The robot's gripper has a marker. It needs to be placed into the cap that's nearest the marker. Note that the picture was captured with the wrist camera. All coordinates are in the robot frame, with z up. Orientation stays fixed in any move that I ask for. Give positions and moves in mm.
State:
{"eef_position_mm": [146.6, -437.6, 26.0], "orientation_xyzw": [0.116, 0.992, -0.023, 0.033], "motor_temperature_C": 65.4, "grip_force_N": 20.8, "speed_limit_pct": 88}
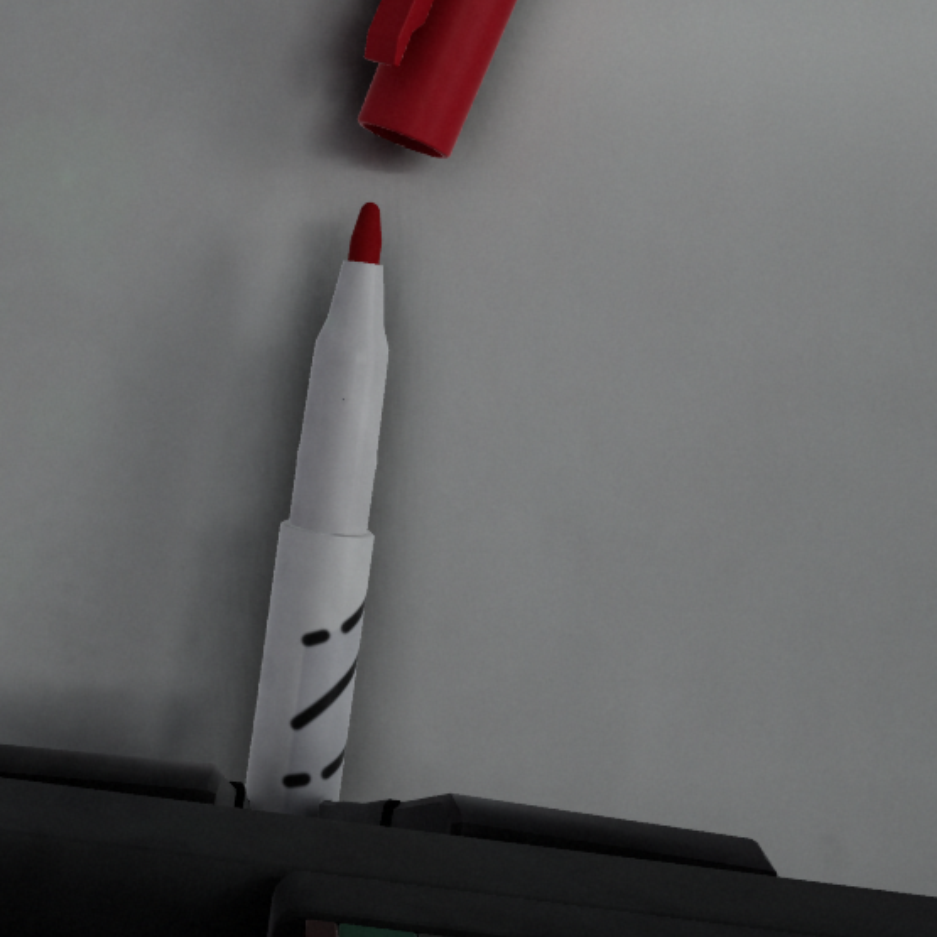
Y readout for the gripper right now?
-437.6 mm
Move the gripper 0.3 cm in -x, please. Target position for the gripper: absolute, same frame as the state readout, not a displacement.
[143.6, -437.6, 26.0]
